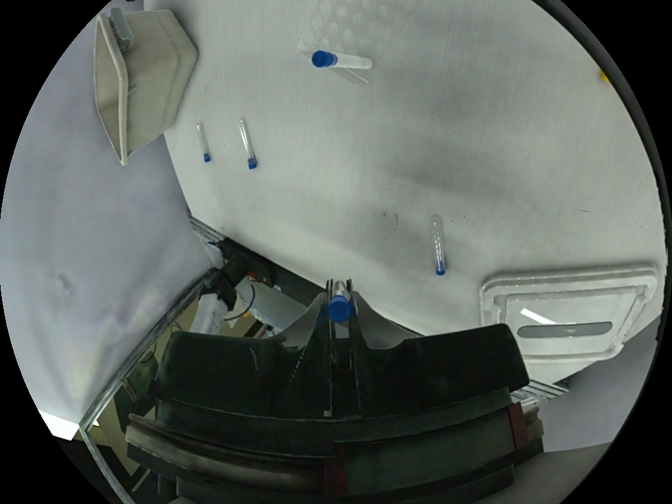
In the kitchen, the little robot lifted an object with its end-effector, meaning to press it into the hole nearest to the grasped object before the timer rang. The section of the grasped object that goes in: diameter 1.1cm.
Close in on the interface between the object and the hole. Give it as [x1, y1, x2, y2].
[280, 240, 380, 340]
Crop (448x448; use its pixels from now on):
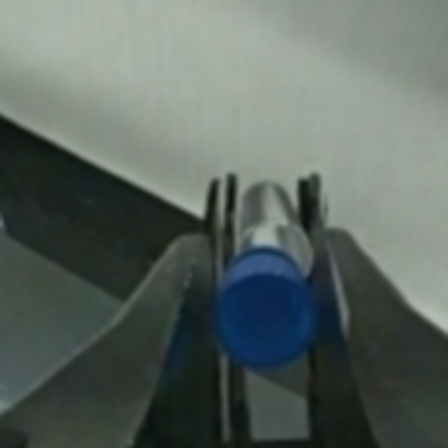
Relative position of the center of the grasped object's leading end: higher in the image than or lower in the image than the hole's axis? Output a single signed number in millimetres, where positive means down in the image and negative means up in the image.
-0.3
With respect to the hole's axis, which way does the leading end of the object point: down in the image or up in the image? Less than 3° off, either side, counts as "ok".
up
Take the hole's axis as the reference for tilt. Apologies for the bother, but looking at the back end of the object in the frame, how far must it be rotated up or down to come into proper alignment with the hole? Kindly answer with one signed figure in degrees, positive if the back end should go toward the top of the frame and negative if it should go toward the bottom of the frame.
+8°
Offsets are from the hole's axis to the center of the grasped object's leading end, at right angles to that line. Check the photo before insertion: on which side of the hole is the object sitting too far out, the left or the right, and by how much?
The left, 2.1 mm
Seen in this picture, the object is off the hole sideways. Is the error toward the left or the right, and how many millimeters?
Toward the left, 2.1 mm
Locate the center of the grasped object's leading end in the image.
[262, 279]
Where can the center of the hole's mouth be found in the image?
[274, 256]
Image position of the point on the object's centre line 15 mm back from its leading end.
[265, 317]
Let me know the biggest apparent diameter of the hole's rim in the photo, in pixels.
72 px
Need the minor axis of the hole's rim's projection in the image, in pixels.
70 px
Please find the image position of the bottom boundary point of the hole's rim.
[273, 291]
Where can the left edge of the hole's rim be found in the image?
[238, 256]
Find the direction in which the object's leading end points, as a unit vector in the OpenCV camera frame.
[-0.01, -0.10, 0.99]
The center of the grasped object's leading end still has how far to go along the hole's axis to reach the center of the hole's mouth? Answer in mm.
Can't tell exactly when looking along the axis: about 10 to 27 mm. A look from the side would help.
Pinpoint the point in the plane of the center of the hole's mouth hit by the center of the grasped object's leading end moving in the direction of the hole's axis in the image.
[260, 255]
